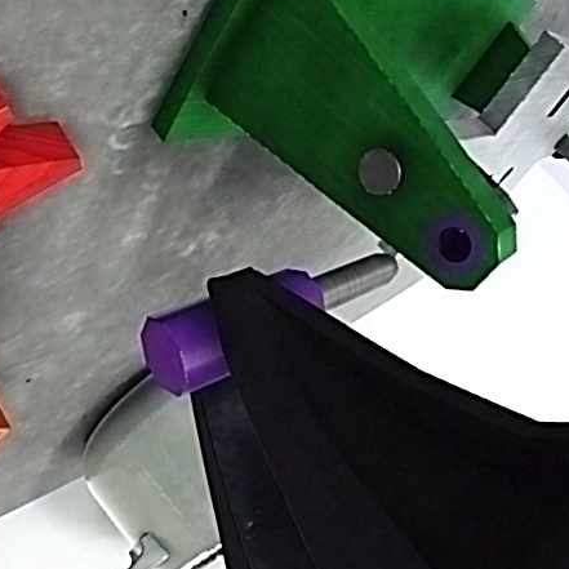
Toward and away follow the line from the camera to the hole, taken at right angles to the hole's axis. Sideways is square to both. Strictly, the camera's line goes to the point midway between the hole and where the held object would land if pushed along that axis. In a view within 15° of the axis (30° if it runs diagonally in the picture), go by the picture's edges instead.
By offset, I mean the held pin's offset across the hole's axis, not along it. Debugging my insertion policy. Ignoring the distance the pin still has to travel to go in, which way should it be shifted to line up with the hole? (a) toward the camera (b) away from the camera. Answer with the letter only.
a
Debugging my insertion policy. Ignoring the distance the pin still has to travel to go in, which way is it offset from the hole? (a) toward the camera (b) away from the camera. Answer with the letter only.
b
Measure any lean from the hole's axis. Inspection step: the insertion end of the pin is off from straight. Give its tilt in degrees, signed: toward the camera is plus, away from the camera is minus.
8°
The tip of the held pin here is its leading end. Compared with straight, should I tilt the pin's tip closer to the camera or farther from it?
Farther from the camera.
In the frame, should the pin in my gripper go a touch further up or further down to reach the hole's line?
down
